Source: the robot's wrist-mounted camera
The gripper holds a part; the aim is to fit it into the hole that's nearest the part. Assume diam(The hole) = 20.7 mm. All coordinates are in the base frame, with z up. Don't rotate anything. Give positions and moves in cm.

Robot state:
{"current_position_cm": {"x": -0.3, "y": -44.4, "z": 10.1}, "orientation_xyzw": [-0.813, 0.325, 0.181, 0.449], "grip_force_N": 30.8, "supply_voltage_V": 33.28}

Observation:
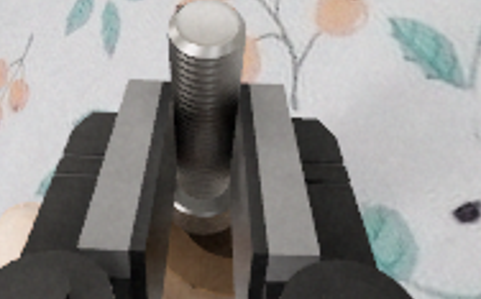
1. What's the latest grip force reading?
30.8 N
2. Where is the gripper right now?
{"x": -0.3, "y": -44.4, "z": 10.1}
